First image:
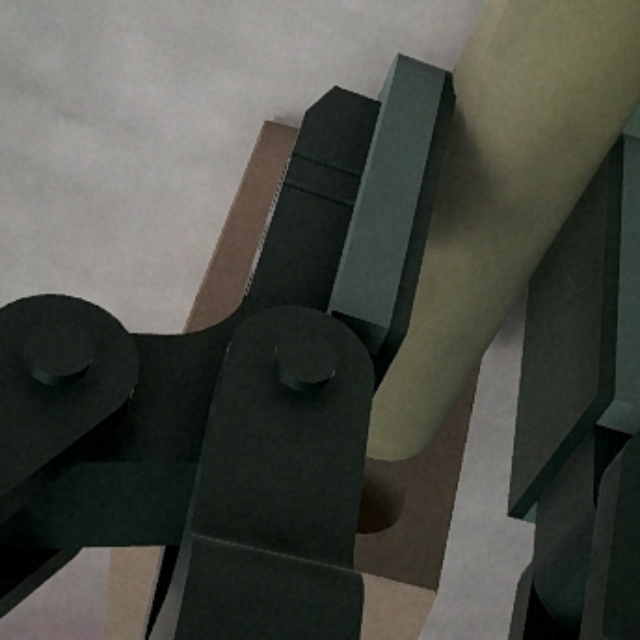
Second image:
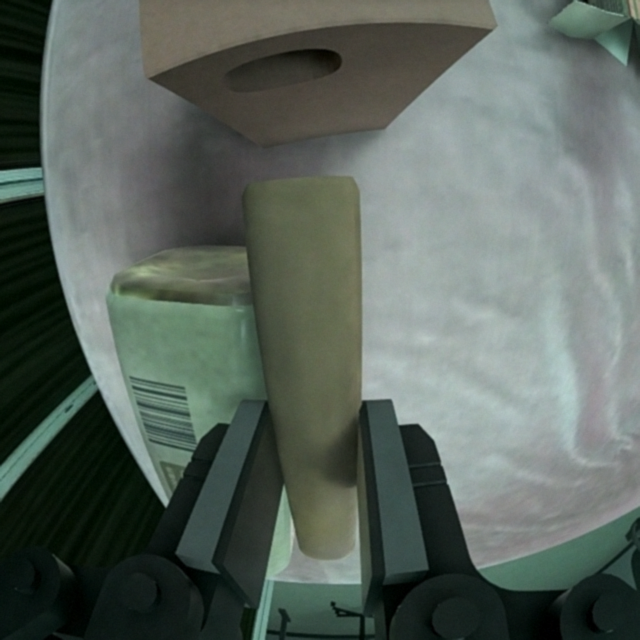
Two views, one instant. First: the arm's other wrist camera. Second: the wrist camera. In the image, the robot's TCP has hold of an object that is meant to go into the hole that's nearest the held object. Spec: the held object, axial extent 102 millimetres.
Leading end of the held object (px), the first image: [366, 416]
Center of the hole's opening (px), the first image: [342, 486]
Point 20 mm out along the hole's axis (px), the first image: [365, 407]
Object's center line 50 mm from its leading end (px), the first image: [497, 173]
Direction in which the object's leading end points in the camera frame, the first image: [-0.32, 0.60, 0.73]
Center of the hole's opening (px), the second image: [282, 71]
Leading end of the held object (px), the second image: [299, 180]
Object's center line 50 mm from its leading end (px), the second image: [318, 437]
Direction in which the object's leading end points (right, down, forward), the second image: [-0.05, -0.92, -0.38]
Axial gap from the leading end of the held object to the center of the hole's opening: 18.4 mm
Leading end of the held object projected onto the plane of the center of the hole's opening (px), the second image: [279, 72]
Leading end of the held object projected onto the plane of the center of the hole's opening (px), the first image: [345, 488]
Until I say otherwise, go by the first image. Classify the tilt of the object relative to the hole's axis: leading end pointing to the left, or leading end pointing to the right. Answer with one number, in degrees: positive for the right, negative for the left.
-7
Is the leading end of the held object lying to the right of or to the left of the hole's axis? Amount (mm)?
Right, 0.5 mm
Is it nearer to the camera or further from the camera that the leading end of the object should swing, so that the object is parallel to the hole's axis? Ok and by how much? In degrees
0°
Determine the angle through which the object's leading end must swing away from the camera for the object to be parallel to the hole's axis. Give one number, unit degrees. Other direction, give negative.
0
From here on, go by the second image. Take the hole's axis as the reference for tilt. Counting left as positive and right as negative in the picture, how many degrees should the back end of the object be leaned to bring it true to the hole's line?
-7°
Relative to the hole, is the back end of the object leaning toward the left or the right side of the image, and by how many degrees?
Toward the left side, 7 degrees
